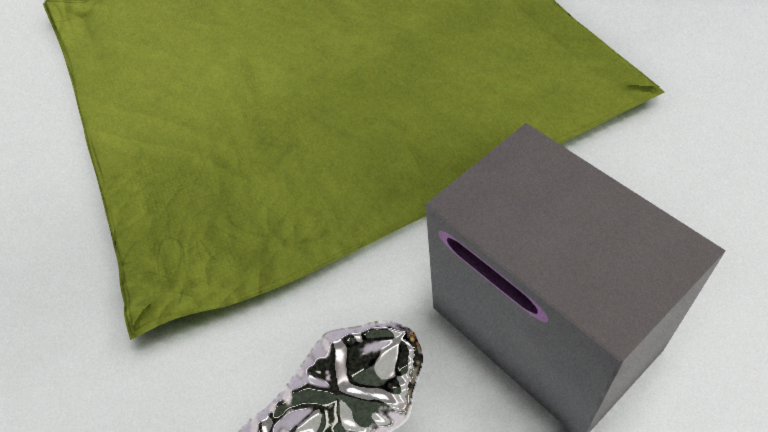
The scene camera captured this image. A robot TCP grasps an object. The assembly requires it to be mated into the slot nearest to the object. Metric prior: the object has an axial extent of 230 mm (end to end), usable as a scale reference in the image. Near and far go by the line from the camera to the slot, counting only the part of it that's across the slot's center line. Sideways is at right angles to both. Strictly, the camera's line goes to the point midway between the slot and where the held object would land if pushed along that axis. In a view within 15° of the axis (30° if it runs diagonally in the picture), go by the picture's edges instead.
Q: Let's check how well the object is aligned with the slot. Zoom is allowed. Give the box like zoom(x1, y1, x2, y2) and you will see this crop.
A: zoom(220, 102, 550, 432)
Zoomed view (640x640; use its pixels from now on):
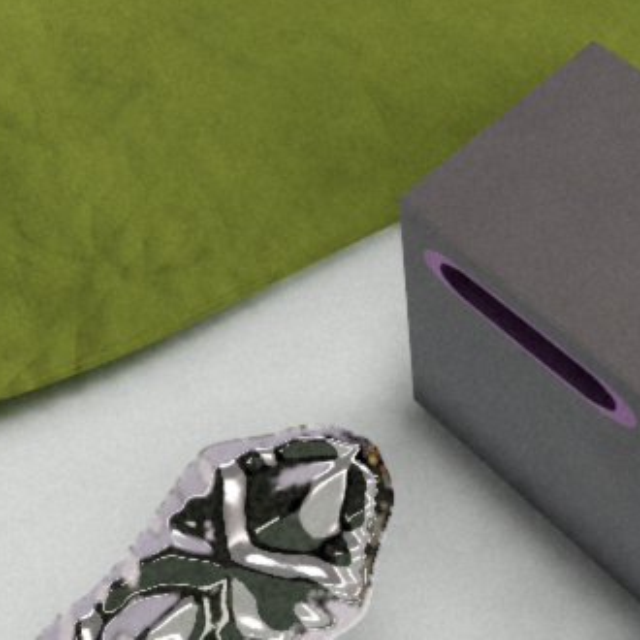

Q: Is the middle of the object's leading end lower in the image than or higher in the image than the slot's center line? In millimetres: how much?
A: higher, 2.2 mm

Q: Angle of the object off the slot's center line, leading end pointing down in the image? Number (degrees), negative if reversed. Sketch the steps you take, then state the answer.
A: Leading end at (371, 444)
20 mm back along its center line: (235, 571)
If it were straight, that would be at (233, 567)
The difference has a component of 3.7 px down in the image
At about 9.67 px/mm, that's 3.7 / 9.67 = 0.4 mm
Its tail end leans asin(0.4 / 20) = 1° that way, so its leading end points up in the image
Final answer: -1

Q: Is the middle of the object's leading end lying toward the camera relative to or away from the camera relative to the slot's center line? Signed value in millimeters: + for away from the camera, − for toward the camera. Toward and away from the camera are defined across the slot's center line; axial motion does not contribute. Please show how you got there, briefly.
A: Leading end at (371, 444), slot at (523, 334)
Gap along the axis ≈ 22.2 mm
Pushed straight in, it lands at (510, 321)
Its miss has a component of 1.3 px away from the camera
Scale that way ≈ 3.4 px/mm
Offset = 1.3 / 3.4 = 0.4 mm
Final answer: 0.4

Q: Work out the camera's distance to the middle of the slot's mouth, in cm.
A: 14.6 cm

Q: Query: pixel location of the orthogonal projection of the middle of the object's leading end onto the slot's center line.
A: (385, 459)
